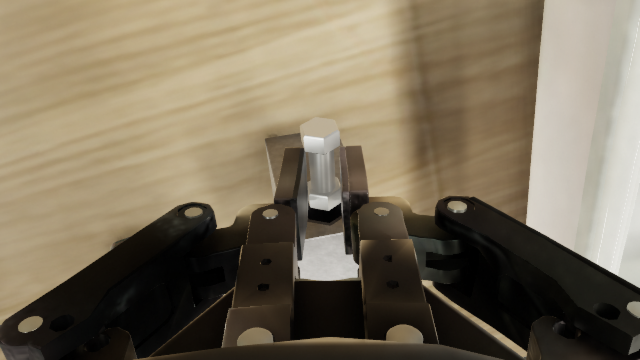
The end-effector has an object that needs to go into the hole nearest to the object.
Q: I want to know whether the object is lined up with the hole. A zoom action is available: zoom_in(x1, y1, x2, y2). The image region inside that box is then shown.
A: zoom_in(230, 90, 410, 270)
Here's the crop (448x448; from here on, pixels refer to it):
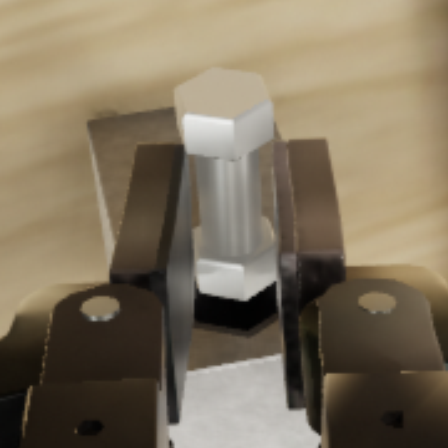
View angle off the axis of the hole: 49 deg
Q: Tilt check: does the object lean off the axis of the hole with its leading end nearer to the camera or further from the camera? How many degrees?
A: Further, 1 deg
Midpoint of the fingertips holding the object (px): (232, 196)
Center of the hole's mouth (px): (236, 296)
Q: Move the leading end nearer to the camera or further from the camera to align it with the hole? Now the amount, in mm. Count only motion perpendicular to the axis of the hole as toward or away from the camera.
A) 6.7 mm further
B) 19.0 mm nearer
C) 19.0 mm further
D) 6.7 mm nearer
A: A
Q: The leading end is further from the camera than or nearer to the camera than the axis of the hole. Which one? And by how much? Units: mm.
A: Nearer, 6.7 mm
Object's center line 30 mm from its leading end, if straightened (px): (222, 97)
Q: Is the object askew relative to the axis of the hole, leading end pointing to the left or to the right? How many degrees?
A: 0 deg
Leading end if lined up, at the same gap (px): (232, 243)
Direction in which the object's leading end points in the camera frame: [0.06, 0.77, 0.63]
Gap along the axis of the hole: 10.2 mm
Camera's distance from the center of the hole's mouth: 21.8 cm
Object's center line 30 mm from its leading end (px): (222, 100)
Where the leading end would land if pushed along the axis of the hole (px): (239, 326)
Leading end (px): (235, 273)
